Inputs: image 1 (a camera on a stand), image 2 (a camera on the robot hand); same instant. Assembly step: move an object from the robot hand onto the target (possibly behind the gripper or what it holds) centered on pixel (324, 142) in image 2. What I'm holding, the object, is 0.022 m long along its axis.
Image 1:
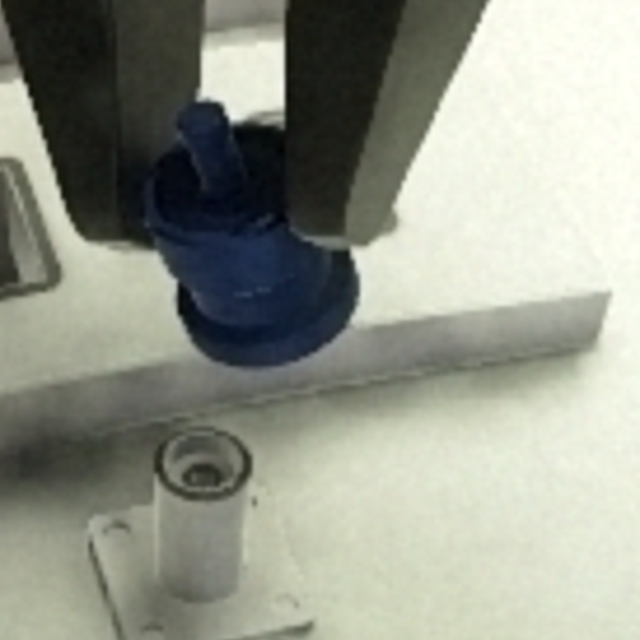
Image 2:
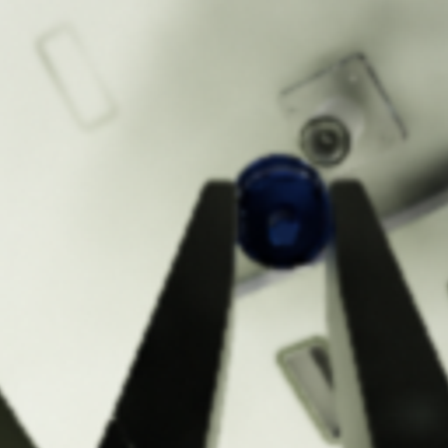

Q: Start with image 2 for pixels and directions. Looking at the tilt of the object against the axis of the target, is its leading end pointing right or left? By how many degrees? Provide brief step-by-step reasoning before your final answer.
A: Leading end at [278, 201]
20 mm back along its center line: [284, 230]
If it were straight, that would be at [242, 251]
The difference has a component of 40.5 px right
At about 7.78 px/mm, that's 40.5 / 7.78 = 5.2 mm
Its rear end leans asin(5.2 / 20) = 15° that way, so its leading end points left
Answer: Left, 15 deg

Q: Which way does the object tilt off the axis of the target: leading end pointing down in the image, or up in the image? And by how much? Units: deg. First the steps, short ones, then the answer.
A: Leading end at [278, 201]
20 mm back along its center line: [284, 230]
If it were straight, that would be at [242, 251]
The difference has a component of 22.0 px up in the image
At about 7.37 px/mm, that's 22.0 / 7.37 = 3.0 mm
Its rear end leans asin(3.0 / 20) = 9° that way, so its leading end points down in the image
Answer: Down, 9 deg

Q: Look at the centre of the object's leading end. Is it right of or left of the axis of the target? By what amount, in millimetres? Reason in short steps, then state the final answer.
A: Leading end at [278, 201], target at [324, 142]
Gap along the axis ≈ 15.1 mm
Pushed straight on, it lands at [300, 172]
Its miss has a component of 24.0 px left
Scale that way ≈ 6.11 px/mm
Offset = 24.0 / 6.11 = 3.9 mm
Answer: Left, 3.9 mm

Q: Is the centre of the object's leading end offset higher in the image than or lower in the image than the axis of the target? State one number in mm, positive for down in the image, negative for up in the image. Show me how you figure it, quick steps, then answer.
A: Leading end at [278, 201], target at [324, 142]
Gap along the axis ≈ 15.1 mm
Pushed straight on, it lands at [300, 172]
Its miss has a component of 31.2 px down in the image
Scale that way ≈ 5.95 px/mm
Offset = 31.2 / 5.95 = 5.2 mm
Answer: 5.2
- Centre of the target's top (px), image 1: [203, 460]
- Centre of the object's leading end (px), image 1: [272, 303]
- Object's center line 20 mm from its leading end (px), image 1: [206, 130]
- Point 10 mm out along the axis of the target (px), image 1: [206, 381]
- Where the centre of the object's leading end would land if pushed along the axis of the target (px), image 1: [262, 425]

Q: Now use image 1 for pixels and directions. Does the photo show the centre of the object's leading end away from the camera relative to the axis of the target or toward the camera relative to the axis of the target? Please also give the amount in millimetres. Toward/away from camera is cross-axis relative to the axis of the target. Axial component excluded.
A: Away, 4.4 mm

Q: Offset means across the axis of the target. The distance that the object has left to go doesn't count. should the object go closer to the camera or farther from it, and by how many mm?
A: closer to the camera, 4.4 mm
